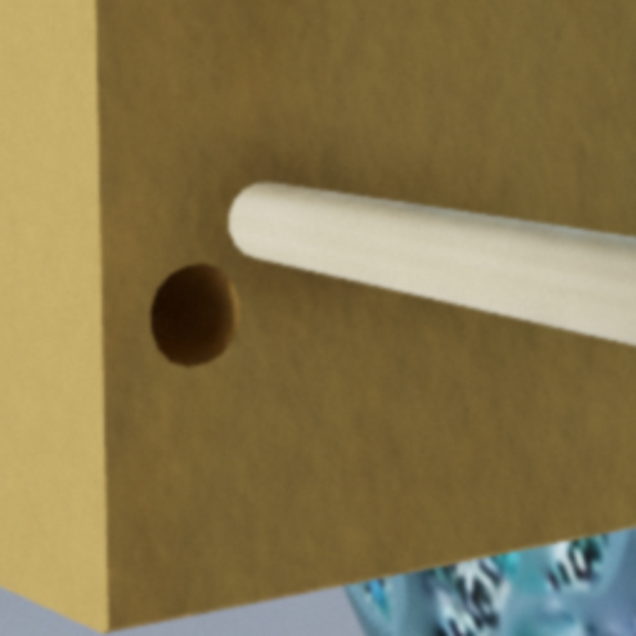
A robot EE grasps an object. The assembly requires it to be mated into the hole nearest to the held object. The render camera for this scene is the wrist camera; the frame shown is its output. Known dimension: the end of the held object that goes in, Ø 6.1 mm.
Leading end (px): x=258, y=219
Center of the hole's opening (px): x=195, y=315
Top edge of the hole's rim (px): x=208, y=264
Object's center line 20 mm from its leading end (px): x=370, y=240
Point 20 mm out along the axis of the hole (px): x=331, y=352
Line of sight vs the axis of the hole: 32°
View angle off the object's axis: 24°
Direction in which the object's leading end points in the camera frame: [-0.50, -0.07, 0.86]
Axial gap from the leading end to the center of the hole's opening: 9.7 mm
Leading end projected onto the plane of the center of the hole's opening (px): x=195, y=205
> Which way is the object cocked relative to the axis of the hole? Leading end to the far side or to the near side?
Far side
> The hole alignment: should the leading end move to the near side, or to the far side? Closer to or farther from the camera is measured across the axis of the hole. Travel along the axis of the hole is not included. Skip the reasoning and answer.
Far side
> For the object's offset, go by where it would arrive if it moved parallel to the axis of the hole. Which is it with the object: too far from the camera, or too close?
Too close to the camera, 2.6 mm.
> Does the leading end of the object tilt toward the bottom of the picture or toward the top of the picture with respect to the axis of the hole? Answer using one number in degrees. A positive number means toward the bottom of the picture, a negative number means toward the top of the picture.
0
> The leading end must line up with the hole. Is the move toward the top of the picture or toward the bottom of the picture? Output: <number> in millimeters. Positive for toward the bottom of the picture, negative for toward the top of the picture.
8.6
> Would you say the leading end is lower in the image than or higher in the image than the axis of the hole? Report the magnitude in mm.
Higher, 8.6 mm
